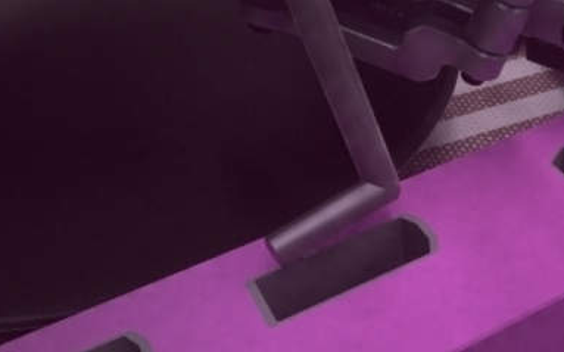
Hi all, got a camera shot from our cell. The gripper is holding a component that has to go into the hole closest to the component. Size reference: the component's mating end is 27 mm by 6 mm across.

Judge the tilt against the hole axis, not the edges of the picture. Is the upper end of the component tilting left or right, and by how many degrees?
Left, 12.5 degrees
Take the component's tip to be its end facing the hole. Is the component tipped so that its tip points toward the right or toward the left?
Its tip points toward the right.
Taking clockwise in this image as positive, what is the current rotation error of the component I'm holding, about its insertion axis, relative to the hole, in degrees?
-6.0°
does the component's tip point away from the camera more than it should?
no
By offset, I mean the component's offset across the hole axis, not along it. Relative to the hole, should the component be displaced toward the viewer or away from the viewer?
Toward the viewer
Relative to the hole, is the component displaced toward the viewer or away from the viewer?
Away from the viewer
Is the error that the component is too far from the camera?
Yes
